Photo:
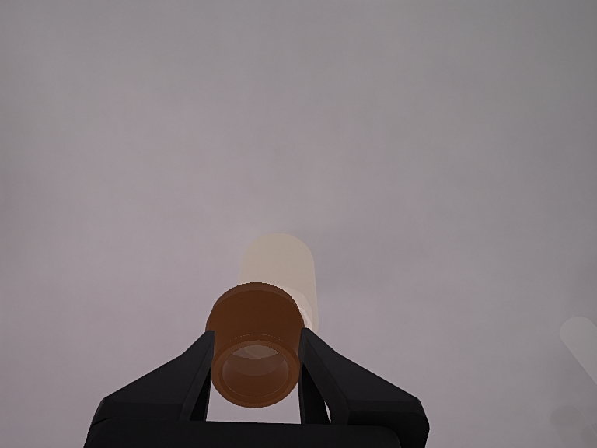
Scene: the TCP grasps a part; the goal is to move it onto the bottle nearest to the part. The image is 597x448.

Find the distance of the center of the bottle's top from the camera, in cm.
24.4 cm
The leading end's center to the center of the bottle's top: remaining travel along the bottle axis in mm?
10.5 mm
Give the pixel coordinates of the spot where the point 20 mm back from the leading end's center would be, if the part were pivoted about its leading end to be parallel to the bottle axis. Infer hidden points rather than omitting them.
[252, 350]
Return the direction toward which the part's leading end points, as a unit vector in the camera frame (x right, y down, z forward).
[-0.08, -0.41, 0.91]
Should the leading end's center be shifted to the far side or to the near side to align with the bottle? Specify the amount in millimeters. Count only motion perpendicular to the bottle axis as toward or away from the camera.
11.5 mm to the far side
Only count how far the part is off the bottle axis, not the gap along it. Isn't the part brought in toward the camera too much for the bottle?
Yes
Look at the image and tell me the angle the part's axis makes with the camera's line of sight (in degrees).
35
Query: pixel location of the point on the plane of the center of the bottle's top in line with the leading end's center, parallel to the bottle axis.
[256, 308]
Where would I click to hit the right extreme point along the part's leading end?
[300, 323]
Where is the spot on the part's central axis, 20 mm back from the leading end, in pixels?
[255, 351]
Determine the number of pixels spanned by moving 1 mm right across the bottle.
2.2
